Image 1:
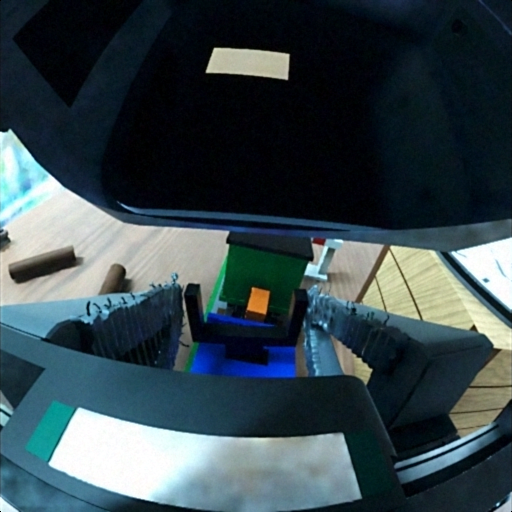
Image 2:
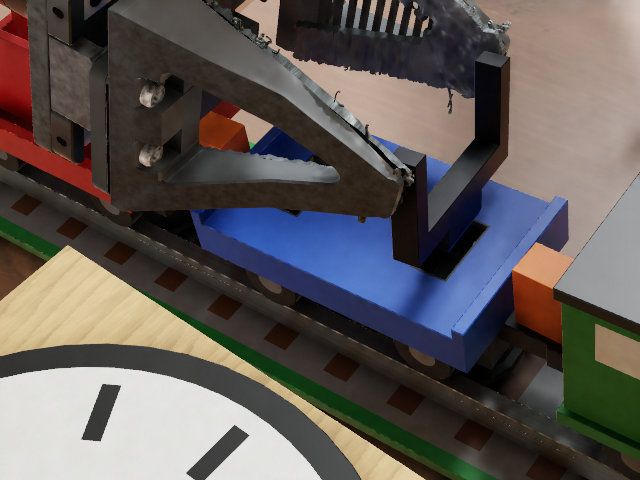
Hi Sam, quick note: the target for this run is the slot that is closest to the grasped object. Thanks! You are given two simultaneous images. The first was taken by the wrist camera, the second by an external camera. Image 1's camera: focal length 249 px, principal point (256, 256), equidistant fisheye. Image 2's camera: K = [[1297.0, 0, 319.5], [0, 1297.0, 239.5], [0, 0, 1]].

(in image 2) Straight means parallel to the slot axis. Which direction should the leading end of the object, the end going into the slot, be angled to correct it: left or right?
right
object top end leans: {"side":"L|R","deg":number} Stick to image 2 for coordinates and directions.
{"side":"R","deg":4.2}
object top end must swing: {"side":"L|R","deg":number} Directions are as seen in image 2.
{"side":"L","deg":4.2}
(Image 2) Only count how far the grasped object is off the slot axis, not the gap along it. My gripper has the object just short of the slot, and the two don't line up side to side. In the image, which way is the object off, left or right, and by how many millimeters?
Right, 1.2 mm
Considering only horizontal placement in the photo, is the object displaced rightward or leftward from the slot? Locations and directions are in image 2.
It's displaced rightward.
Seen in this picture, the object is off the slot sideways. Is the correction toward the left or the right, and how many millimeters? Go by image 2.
Toward the left, 1.2 mm
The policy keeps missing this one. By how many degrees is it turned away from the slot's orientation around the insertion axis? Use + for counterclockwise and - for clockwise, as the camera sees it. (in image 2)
5.3°
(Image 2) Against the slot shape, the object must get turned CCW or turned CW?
CW
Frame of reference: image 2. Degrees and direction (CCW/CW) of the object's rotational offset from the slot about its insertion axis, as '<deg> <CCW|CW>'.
5.3 CCW
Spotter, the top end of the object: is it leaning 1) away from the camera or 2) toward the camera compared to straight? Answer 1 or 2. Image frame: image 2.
1
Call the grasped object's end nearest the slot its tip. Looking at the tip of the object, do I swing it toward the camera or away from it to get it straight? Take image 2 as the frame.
Away
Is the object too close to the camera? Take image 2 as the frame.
No.
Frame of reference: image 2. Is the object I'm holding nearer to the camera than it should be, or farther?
It's farther than it should be.
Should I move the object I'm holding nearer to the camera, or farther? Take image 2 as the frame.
I should move it nearer.
